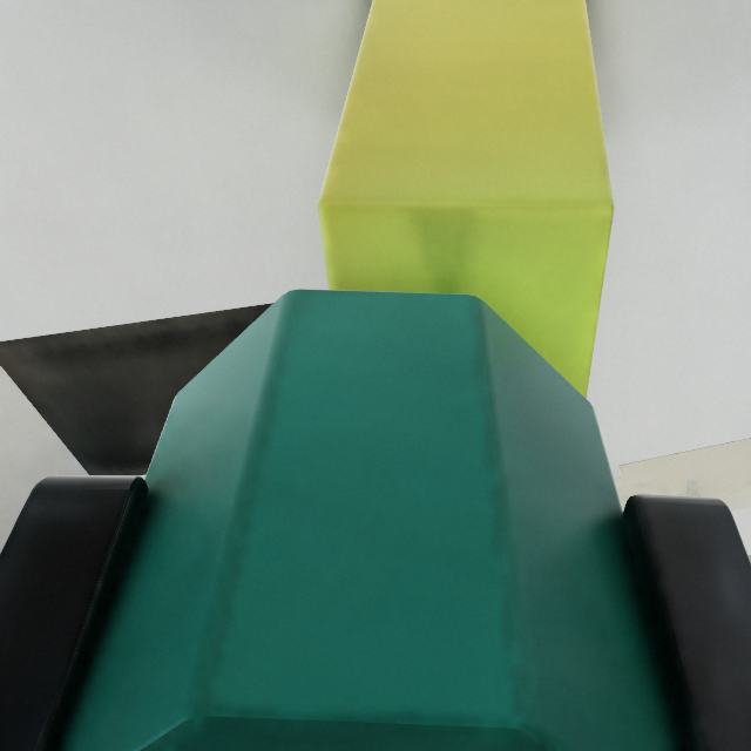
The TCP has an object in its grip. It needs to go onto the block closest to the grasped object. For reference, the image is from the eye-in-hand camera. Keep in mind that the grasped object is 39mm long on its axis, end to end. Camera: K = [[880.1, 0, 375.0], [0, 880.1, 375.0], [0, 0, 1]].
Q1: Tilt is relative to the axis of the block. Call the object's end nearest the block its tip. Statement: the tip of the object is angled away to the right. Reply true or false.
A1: false

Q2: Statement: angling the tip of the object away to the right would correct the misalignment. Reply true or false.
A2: true

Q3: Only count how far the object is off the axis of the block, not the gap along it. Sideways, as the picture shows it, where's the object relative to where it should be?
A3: Too far left

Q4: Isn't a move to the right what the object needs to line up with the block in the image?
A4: Yes

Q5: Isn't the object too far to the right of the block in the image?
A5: No

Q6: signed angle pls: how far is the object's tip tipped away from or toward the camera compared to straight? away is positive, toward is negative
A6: +10°
